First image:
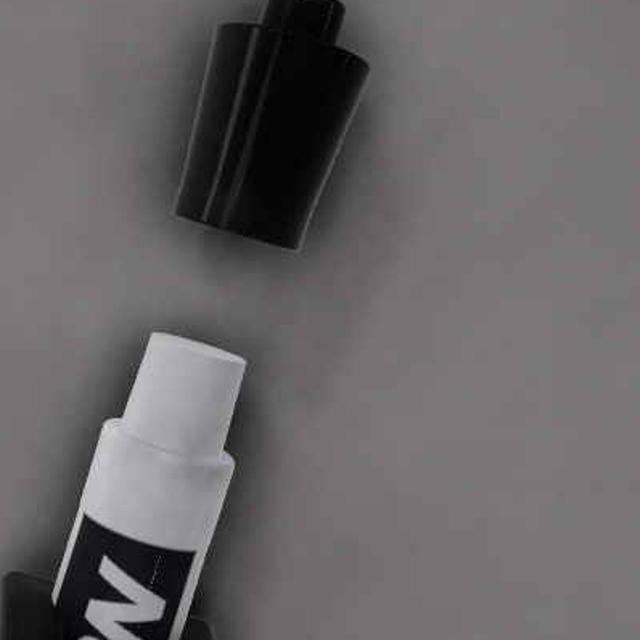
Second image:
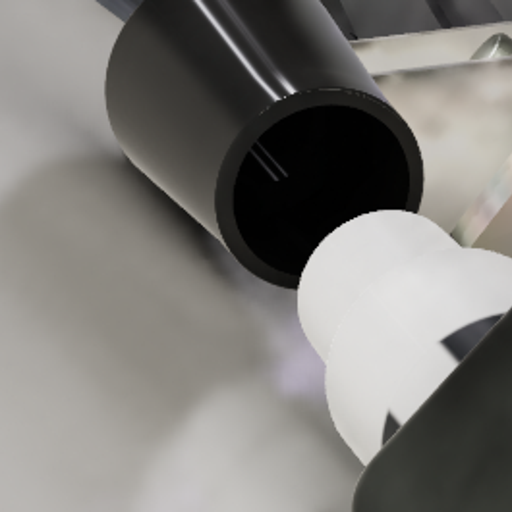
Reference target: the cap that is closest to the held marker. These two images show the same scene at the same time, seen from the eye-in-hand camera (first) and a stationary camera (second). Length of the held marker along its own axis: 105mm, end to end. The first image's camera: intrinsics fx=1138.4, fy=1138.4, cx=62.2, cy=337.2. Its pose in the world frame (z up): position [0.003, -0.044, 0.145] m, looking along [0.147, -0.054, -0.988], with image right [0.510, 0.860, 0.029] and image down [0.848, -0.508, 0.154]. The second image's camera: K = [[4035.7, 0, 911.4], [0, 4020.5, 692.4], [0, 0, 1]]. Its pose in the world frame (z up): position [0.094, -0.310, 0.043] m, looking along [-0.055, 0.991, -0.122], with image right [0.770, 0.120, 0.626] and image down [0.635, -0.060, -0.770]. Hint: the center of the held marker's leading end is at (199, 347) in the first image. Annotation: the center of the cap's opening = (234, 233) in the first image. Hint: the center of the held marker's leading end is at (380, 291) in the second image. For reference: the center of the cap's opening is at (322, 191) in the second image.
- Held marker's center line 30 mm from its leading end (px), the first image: (128, 574)
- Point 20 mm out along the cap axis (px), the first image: (184, 391)
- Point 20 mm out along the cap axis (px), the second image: (418, 302)
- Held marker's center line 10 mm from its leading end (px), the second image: (432, 349)
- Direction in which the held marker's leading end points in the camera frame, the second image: [-0.45, -0.47, 0.76]
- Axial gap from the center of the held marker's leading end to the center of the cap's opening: 0.0145 m
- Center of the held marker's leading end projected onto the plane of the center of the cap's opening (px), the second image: (312, 211)
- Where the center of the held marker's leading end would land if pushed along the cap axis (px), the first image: (235, 233)

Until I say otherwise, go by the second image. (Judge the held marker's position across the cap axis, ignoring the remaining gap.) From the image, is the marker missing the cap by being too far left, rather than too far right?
Yes

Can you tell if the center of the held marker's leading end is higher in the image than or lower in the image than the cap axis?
Lower

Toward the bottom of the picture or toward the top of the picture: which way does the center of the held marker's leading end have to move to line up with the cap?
Up
